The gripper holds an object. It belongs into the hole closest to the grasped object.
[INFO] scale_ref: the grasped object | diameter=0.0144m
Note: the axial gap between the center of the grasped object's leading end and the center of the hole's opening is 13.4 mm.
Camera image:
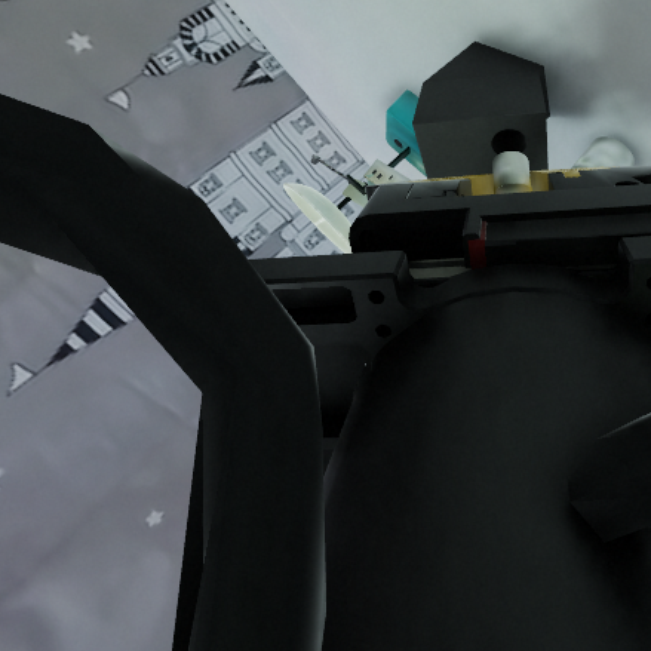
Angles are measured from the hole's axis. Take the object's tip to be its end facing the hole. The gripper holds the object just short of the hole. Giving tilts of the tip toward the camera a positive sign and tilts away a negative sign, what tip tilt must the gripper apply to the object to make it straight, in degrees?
-14°
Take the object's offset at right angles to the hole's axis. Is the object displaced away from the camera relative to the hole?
No
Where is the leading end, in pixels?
(510, 161)
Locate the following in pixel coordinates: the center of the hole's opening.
(509, 143)
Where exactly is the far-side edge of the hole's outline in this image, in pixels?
(509, 157)
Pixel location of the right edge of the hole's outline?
(526, 142)
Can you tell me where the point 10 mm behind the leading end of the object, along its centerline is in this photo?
(511, 182)
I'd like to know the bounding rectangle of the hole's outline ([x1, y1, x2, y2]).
[491, 129, 526, 157]
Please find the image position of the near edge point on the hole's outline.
(508, 129)
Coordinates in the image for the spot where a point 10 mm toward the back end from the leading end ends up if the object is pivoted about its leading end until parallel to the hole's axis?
(511, 178)
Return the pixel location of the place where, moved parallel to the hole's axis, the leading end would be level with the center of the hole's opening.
(508, 140)
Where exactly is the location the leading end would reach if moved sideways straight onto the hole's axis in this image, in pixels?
(510, 164)
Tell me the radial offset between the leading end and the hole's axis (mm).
2
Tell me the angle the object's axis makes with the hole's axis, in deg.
14
